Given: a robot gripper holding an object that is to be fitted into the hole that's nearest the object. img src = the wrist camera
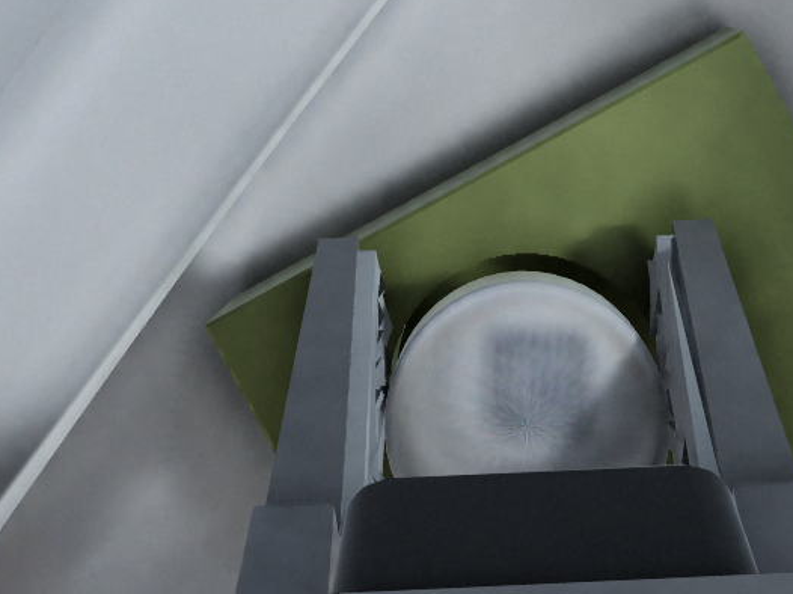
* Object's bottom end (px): [524, 406]
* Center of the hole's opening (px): [527, 392]
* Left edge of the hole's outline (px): [389, 375]
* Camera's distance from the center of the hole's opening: 18.5 cm
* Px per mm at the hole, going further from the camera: 8.4
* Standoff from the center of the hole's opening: 7.1 mm
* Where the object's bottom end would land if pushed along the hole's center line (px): [526, 390]
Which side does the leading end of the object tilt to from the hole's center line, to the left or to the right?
Left
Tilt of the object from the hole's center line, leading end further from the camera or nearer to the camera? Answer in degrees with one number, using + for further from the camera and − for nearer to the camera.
7
